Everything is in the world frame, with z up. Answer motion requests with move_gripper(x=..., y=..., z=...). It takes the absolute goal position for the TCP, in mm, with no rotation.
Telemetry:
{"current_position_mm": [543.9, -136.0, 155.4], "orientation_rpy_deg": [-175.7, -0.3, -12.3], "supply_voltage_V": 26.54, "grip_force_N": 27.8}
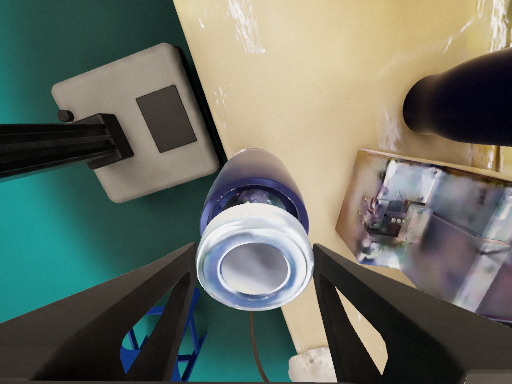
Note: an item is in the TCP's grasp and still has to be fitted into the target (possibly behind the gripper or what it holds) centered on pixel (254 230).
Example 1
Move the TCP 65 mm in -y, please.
move_gripper(x=543.9, y=-201.0, z=155.4)

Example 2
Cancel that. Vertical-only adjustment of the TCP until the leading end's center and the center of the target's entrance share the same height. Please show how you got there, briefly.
Now at [543.9, -136.0, 155.4]
Move by [0.0, 0.0, -24.0]
x: 543.9 + 0.0 = 543.9
y: -136.0 + 0.0 = -136.0
z: 155.4 - 24.0 = 131.4
Final answer: move_gripper(x=543.9, y=-136.0, z=131.4)
